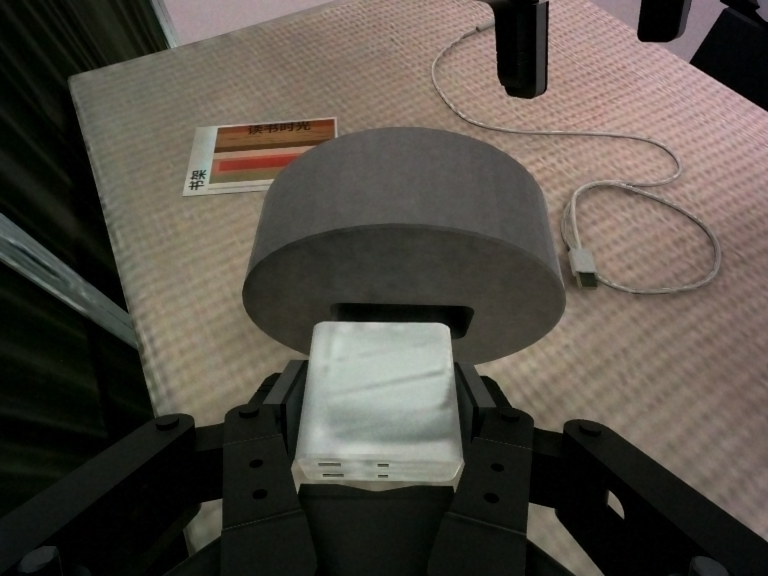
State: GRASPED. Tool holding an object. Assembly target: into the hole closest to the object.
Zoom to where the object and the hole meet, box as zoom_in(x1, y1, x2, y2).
zoom_in(230, 170, 560, 500)
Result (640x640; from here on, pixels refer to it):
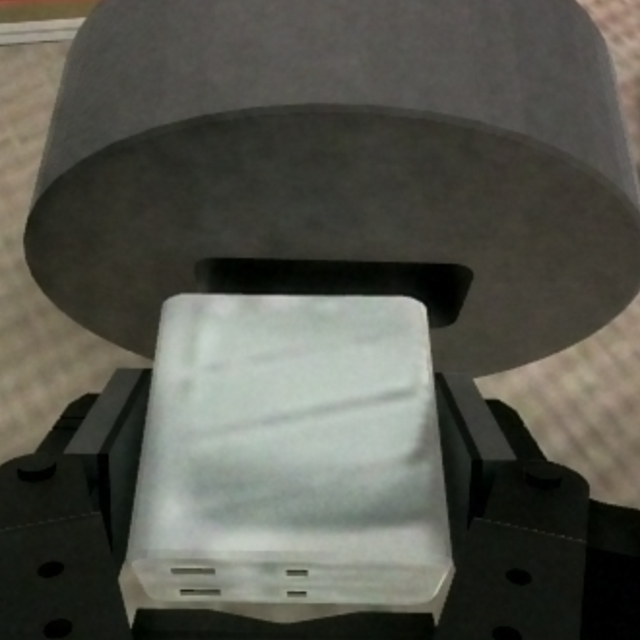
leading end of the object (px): [294, 328]
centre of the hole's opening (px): [331, 295]
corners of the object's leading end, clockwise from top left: [159, 289], [428, 293], [412, 363], [176, 360]
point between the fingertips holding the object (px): [292, 425]
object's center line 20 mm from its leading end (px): [292, 418]
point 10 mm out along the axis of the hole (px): [330, 339]
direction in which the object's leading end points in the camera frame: [0.01, -0.78, 0.63]
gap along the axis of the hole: 9.3 mm
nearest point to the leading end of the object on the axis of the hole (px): [330, 336]
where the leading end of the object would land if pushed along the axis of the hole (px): [296, 288]
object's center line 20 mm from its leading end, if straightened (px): [290, 424]
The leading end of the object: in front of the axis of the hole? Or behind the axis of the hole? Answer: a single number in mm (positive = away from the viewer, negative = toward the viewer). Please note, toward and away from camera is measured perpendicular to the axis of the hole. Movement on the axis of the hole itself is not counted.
-3.1
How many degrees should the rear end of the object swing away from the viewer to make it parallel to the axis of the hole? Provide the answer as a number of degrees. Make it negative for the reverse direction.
9
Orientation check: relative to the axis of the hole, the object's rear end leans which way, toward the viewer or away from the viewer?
toward
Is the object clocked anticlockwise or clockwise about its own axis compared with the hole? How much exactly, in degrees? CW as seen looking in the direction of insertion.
clockwise, 1°
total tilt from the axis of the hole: 9°
